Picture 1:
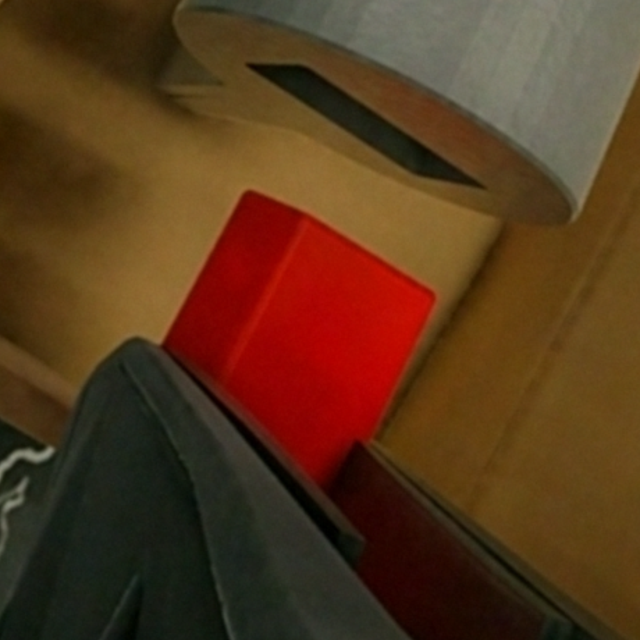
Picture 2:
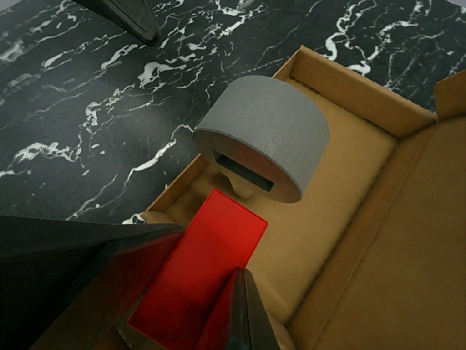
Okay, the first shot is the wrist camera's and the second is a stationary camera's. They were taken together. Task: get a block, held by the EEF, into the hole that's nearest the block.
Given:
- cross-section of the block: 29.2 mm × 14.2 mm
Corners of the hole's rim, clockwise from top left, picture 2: (211, 147), (276, 184), (268, 192), (216, 162)
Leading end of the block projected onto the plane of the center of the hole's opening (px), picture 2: (253, 180)
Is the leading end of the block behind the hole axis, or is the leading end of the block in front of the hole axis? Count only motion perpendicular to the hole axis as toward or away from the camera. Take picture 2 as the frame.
Behind
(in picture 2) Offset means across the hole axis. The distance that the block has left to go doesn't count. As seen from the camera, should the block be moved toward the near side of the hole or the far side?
near
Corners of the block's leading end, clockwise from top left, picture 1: (242, 183), (307, 210), (443, 295), (375, 265)
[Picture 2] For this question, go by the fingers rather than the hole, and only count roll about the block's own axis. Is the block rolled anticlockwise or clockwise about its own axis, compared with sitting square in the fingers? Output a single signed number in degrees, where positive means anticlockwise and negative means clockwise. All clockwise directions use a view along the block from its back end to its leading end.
-11
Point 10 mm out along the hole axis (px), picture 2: (231, 189)
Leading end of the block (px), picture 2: (239, 205)
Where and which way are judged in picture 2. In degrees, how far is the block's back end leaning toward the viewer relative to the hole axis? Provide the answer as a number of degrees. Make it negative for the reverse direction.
-1
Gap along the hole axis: 14.1 mm
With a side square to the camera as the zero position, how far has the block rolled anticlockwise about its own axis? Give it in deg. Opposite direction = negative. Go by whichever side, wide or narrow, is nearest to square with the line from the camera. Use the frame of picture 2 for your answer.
-8
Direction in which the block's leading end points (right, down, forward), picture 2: [0.52, -0.82, 0.21]
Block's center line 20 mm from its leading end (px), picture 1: (275, 379)
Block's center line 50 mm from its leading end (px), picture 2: (177, 309)
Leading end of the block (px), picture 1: (345, 241)
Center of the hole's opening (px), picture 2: (242, 171)
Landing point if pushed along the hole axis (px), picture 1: (390, 149)
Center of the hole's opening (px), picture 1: (366, 126)
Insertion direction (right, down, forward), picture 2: [0.52, -0.82, 0.24]
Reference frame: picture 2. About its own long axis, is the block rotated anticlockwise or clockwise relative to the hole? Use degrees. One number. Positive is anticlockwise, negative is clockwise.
-11
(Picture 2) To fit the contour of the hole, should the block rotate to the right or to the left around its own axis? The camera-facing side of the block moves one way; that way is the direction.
Left
